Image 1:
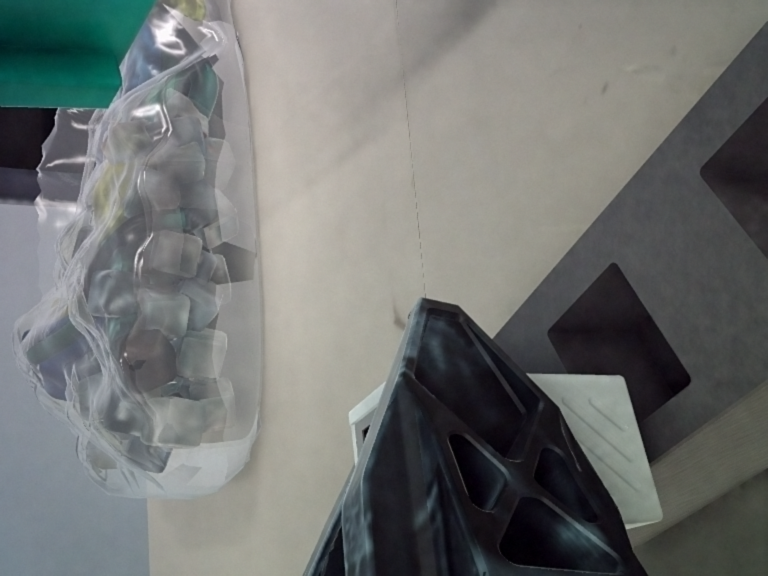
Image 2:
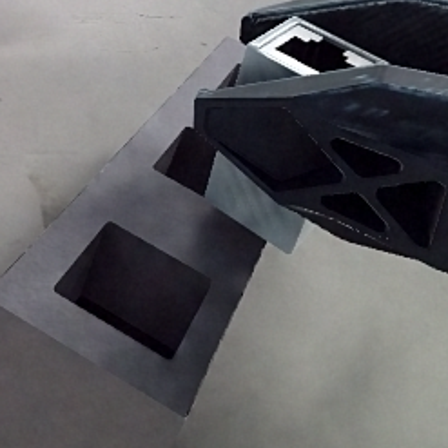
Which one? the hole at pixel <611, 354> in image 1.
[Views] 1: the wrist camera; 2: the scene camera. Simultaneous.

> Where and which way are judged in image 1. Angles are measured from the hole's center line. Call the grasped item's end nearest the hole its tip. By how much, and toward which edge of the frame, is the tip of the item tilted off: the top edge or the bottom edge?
4.8° toward the bottom edge
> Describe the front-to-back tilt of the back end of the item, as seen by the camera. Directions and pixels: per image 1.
Leaning away from the camera
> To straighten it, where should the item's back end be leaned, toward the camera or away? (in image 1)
It should be leaned toward the camera.
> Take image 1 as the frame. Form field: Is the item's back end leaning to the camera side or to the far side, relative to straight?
The back end leans 5.8° to the far side.
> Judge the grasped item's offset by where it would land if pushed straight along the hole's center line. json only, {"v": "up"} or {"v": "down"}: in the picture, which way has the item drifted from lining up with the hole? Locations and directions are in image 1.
{"v": "down"}
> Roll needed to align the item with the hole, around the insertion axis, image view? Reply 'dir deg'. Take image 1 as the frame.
ccw 13.2
